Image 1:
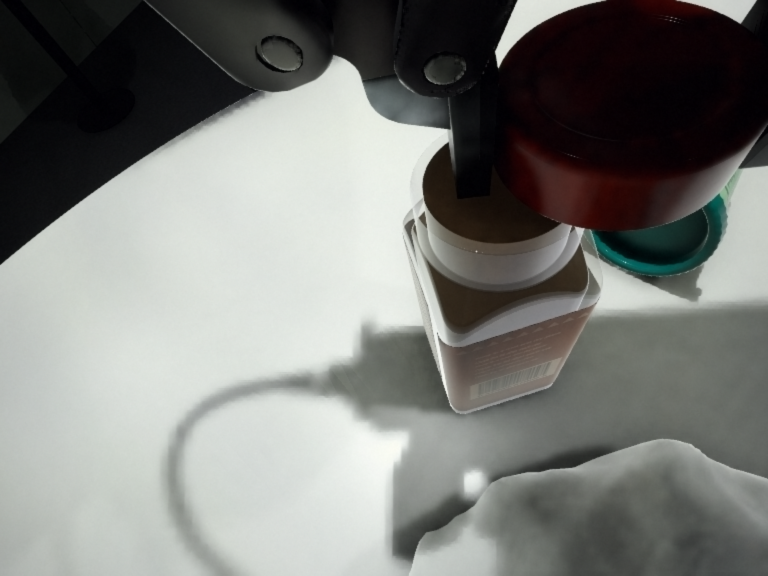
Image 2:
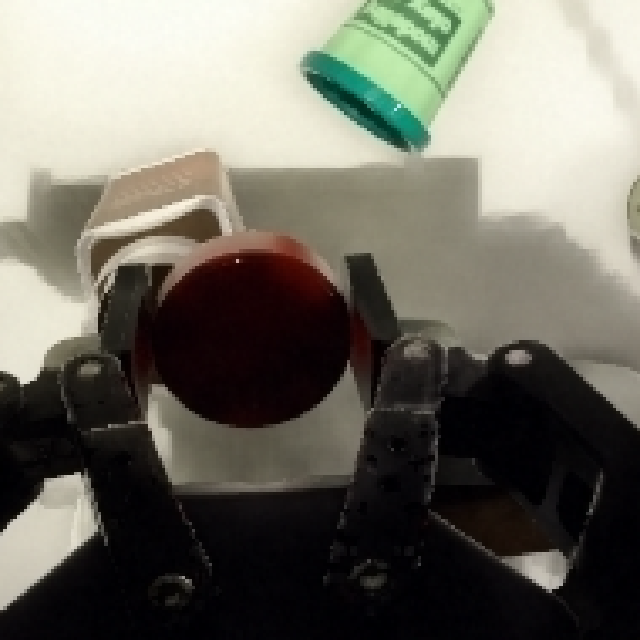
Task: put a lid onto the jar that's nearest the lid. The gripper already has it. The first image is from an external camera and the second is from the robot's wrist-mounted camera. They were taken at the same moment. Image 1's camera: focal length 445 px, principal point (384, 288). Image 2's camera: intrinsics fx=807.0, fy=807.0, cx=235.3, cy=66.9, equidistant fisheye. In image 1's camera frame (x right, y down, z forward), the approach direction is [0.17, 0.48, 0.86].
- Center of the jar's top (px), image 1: (500, 178)
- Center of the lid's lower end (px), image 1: (605, 139)
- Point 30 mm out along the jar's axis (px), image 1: (510, 42)
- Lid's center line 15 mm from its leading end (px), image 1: (627, 73)
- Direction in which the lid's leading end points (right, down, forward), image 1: [0.19, 0.46, 0.87]
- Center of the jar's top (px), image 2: (164, 327)
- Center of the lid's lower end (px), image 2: (250, 319)
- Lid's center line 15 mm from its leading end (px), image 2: (252, 346)
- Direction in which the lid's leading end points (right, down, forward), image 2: [-0.02, -0.10, 1.00]
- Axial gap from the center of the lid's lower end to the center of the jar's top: 4 mm
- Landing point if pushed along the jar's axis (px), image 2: (249, 312)
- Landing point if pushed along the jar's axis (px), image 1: (600, 156)

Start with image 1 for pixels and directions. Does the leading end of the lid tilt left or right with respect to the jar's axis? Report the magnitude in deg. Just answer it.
Right, 0.5°

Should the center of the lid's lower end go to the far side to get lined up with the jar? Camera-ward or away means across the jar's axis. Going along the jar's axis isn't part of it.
No

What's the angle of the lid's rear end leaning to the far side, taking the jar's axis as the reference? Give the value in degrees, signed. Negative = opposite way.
-1.3

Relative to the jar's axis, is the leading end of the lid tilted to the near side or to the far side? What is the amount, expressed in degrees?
Far side, 1.3°

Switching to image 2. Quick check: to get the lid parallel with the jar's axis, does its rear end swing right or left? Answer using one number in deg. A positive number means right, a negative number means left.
0.8

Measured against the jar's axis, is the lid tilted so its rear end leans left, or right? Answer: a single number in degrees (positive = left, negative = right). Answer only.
0.8
